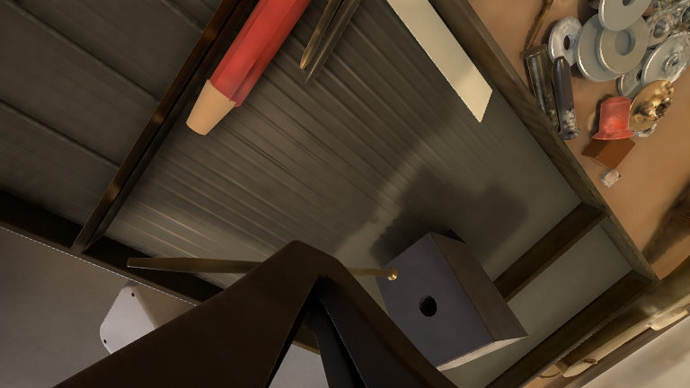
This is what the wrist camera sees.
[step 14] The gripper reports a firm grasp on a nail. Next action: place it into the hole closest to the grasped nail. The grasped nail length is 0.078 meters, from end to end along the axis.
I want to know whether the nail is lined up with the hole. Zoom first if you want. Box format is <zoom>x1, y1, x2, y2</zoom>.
<zoom>290, 210, 450, 370</zoom>
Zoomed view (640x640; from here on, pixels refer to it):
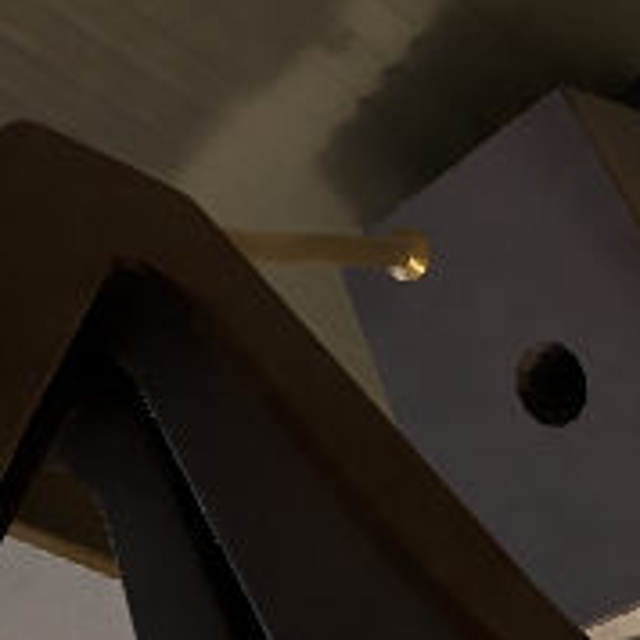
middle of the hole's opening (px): [550, 383]
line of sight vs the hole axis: 31.5°
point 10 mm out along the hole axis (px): [484, 381]
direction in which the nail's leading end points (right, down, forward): [0.64, 0.24, 0.73]
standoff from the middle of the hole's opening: 9.9 mm
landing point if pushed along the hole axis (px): [475, 263]

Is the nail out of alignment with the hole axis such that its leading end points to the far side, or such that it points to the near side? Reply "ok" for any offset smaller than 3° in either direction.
far side

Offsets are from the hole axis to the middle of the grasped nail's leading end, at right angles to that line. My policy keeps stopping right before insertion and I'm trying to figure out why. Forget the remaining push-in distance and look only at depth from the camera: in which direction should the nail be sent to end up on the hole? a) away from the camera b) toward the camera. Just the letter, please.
b

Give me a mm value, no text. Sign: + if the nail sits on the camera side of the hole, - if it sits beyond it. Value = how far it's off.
-8.0

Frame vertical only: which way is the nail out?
Toward the top

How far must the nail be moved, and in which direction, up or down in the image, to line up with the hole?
9.9 mm down

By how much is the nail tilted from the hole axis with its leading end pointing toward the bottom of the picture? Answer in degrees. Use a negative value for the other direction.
-3.6

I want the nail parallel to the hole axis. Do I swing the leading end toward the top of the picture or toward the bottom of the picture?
down
